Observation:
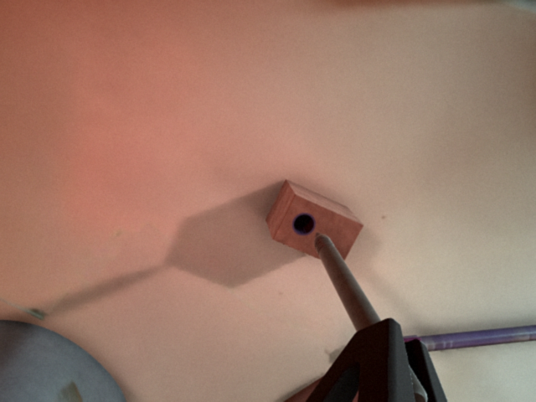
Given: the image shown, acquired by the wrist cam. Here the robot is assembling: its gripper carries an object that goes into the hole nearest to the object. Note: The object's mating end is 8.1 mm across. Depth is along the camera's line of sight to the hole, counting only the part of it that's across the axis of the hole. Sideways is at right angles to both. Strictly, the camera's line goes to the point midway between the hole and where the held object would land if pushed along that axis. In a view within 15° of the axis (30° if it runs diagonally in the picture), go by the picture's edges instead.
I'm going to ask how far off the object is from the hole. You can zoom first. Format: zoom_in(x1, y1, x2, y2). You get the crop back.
zoom_in(260, 170, 360, 270)
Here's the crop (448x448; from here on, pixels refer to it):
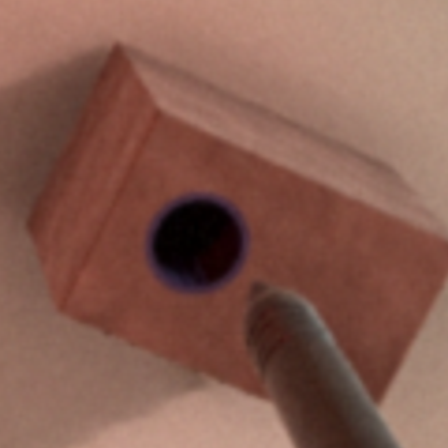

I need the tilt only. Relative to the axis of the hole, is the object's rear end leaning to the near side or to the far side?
Near side

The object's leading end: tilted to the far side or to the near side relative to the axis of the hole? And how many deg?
Far side, 4 degrees

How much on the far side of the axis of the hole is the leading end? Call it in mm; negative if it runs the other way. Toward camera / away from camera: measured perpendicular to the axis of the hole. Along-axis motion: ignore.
4.5
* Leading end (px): (254, 283)
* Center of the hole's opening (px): (197, 243)
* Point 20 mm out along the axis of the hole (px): (231, 304)
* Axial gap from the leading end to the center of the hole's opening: 7.6 mm
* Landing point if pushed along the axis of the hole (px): (241, 260)
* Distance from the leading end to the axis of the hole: 5.5 mm
